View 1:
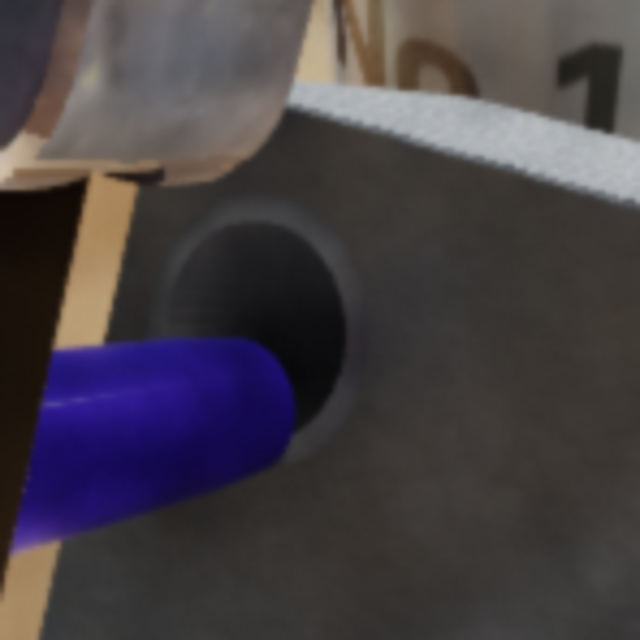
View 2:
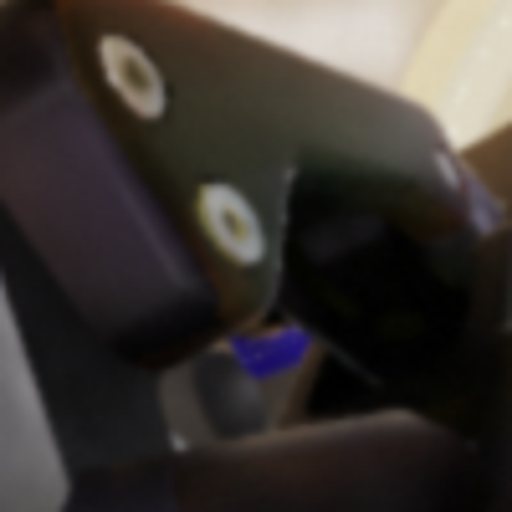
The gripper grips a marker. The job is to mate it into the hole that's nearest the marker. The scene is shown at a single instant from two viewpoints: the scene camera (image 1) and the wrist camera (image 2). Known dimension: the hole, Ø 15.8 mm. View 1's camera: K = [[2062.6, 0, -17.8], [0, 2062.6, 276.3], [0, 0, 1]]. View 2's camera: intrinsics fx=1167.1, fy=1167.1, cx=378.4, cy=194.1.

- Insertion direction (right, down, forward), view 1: [0.70, -0.01, 0.71]
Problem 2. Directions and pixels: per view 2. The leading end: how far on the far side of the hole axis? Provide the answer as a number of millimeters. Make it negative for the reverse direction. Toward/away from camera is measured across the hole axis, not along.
2
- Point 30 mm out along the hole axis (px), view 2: (397, 321)
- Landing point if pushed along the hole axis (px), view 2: (224, 363)
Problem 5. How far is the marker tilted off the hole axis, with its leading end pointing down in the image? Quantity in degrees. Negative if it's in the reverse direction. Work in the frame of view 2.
2
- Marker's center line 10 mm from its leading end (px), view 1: (143, 425)
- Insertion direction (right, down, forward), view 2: [-0.83, 0.43, 0.36]
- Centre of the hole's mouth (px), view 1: (253, 331)
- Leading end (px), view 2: (250, 351)
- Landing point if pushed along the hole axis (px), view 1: (284, 402)
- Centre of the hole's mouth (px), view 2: (234, 398)
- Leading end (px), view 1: (239, 406)
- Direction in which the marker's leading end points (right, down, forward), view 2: [-0.83, 0.47, 0.29]
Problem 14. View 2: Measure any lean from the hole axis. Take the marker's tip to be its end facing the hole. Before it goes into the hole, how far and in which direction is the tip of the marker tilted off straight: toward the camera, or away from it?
4° toward the camera
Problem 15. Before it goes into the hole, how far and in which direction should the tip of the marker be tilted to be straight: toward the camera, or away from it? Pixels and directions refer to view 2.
4° away from the camera
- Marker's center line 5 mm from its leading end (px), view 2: (276, 336)
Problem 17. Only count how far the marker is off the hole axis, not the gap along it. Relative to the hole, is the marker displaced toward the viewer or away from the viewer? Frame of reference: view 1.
Toward the viewer
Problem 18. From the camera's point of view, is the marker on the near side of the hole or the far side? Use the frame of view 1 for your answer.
The near side.
